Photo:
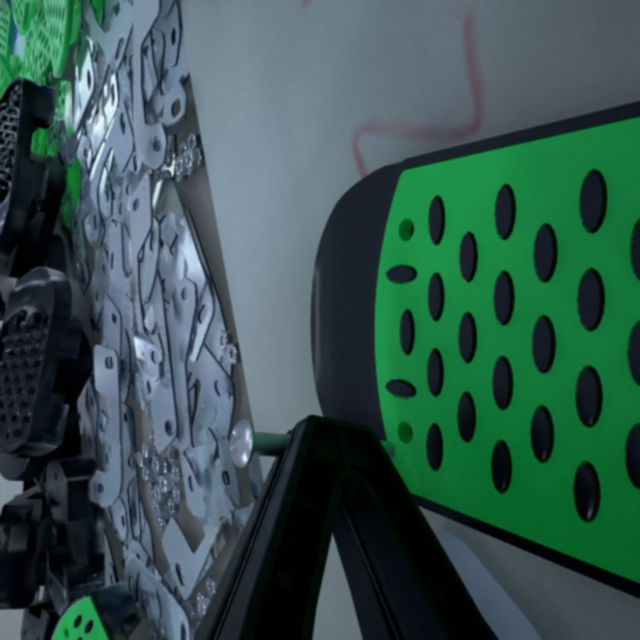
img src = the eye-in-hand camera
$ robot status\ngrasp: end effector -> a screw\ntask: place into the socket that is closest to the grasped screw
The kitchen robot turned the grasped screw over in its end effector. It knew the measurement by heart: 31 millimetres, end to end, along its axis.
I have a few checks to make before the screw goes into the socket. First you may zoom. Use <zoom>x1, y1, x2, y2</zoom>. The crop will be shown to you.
<zoom>260, 350, 470, 560</zoom>
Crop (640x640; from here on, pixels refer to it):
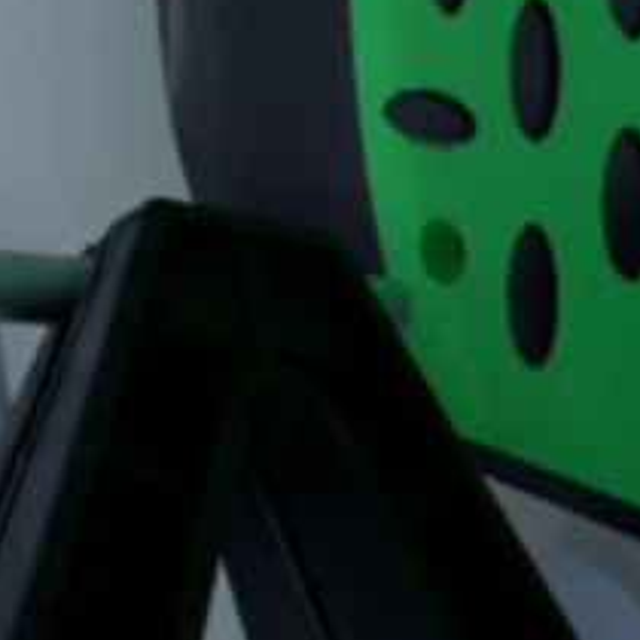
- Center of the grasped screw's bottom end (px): [393, 310]
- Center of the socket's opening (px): [442, 251]
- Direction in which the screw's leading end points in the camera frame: [0.87, 0.15, 0.47]
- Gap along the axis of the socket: 5 mm
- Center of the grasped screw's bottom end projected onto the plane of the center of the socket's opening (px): [449, 299]
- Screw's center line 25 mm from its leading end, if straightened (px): [39, 378]

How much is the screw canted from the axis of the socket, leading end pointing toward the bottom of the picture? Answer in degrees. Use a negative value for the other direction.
11

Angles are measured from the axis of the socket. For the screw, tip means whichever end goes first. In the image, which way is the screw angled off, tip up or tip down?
Tip down

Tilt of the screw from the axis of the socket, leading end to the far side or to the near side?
Near side

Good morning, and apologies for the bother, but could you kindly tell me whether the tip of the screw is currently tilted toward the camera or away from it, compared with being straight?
Toward
